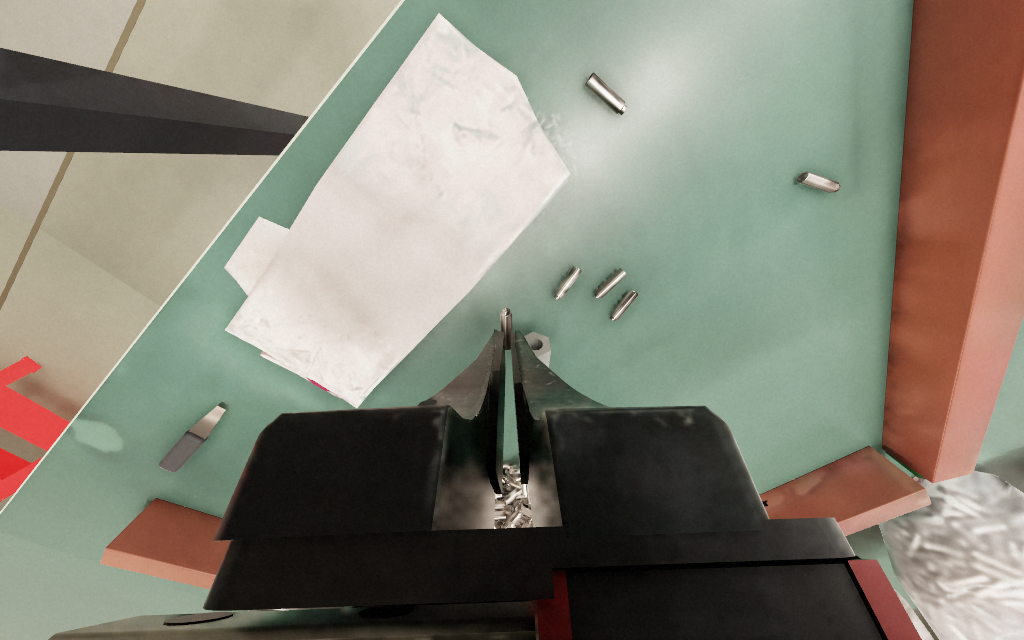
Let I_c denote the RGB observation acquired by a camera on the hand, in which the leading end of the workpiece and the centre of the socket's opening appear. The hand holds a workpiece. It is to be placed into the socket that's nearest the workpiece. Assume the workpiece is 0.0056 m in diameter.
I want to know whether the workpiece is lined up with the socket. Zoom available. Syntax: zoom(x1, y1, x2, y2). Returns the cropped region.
zoom(450, 290, 560, 400)
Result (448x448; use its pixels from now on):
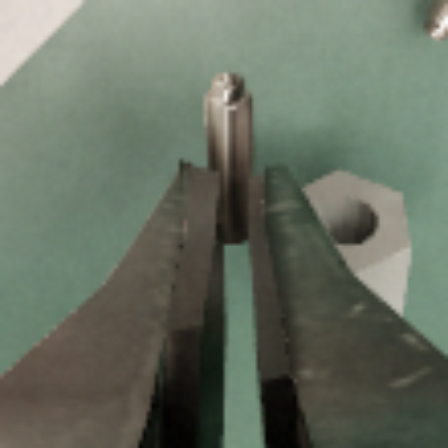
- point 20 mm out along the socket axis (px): (355,112)

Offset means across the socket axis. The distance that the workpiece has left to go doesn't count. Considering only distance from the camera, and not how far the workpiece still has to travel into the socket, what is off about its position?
It is too close to the camera

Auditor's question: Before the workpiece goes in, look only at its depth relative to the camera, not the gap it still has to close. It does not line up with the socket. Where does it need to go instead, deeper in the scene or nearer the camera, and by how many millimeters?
Deeper in the scene, 12 mm
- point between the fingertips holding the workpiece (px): (228,158)
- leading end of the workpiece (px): (233,232)
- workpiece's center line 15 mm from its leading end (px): (229,124)
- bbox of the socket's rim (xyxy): [313, 196, 377, 245]

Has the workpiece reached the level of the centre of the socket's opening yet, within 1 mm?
no
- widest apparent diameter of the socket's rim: 65 px
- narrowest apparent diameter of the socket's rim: 48 px
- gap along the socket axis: 11 mm

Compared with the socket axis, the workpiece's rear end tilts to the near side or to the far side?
far side

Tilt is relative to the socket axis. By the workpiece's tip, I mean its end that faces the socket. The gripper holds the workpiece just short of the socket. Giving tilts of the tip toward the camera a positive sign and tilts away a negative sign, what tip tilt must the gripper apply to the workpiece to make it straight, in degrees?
-14°
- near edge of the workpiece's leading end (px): (231,245)

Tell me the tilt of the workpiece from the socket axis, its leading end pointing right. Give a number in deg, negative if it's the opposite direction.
2
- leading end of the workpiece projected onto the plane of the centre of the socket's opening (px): (233,287)
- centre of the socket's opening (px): (345,220)
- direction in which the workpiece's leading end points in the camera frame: [0.02, 0.86, 0.50]
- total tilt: 14°
